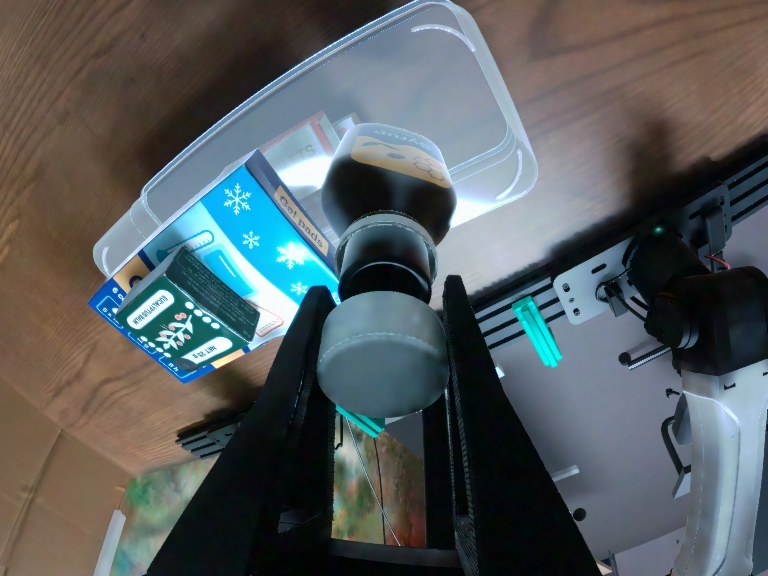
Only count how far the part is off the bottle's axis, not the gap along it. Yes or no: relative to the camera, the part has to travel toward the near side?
Yes
